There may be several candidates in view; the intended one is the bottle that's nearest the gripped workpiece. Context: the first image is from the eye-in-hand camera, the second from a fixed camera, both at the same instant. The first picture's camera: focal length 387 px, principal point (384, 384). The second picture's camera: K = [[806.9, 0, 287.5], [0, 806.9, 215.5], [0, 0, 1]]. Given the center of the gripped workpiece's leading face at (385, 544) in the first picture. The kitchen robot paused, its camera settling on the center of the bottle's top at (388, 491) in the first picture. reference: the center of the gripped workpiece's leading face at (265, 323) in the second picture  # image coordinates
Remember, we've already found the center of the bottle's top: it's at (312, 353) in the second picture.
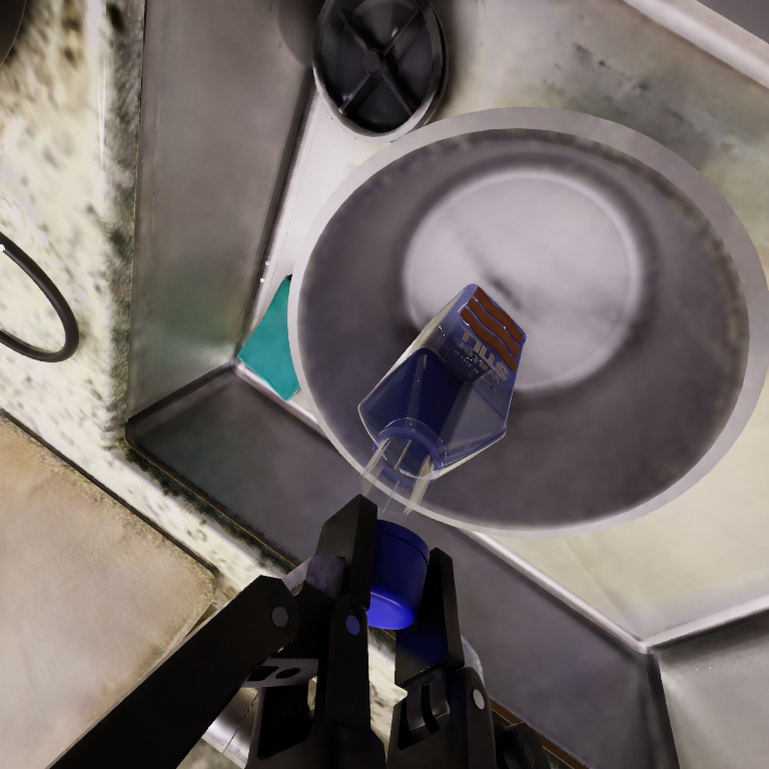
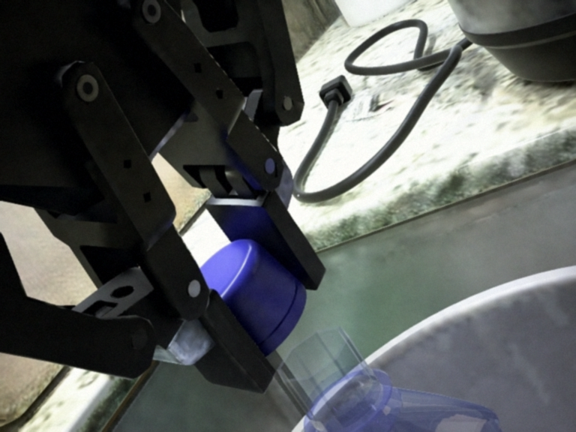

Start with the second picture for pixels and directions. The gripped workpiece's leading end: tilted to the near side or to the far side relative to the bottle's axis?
far side
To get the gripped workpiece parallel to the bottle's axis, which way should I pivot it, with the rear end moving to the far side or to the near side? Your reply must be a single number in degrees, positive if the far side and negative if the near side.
+4.7
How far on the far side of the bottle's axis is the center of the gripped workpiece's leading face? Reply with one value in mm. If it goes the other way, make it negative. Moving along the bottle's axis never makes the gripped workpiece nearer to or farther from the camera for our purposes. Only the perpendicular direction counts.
-5.4
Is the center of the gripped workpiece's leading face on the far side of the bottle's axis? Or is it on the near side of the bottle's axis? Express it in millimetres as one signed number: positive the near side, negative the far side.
+5.4
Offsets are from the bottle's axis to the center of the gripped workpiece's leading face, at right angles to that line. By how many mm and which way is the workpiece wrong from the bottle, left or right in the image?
6.4 mm left
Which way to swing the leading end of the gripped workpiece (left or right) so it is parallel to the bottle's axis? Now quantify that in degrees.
11.2 degrees left
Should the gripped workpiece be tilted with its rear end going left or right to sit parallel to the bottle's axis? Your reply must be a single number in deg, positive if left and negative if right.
-11.2
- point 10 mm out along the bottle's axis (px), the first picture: (379, 509)
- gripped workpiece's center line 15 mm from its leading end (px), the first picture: (374, 586)
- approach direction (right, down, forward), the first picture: [0.37, -0.46, 0.80]
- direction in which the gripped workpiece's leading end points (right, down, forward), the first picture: [0.25, -0.62, 0.74]
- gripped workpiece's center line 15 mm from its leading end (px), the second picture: (231, 291)
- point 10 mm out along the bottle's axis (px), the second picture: (295, 329)
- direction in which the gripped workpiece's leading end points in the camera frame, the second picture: [0.65, 0.66, 0.38]
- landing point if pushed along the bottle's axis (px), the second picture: (300, 372)
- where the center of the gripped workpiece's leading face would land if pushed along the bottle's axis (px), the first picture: (404, 505)
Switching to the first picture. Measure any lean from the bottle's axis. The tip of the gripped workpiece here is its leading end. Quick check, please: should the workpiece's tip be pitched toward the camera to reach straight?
No
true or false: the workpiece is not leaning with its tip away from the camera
true
